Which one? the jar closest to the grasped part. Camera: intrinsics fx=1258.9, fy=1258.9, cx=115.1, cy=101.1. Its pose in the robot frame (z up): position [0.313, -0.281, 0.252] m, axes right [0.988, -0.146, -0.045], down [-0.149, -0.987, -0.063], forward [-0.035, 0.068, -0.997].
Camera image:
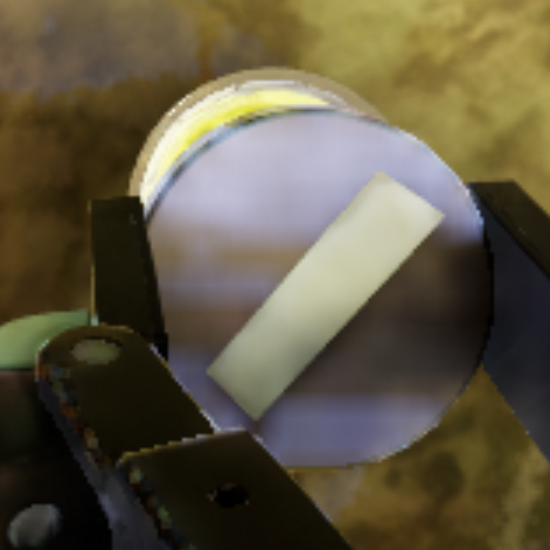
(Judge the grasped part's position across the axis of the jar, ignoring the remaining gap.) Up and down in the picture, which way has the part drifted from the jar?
Down
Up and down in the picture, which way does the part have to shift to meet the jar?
Up
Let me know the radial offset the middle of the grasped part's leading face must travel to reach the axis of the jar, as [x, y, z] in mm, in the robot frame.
[-1.4, 8.1, 0.0]
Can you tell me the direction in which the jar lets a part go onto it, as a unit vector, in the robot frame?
[0.00, 0.00, -1.00]
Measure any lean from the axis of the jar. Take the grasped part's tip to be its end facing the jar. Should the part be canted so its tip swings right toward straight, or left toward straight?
Right
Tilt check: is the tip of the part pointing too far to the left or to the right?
left
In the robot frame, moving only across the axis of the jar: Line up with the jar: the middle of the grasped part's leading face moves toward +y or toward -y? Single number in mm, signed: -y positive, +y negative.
-8.1
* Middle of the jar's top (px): x=279, y=216
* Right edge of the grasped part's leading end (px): x=474, y=275
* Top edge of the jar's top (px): x=278, y=70
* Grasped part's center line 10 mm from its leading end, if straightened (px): x=310, y=282
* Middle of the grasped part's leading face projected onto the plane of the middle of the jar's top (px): x=298, y=273
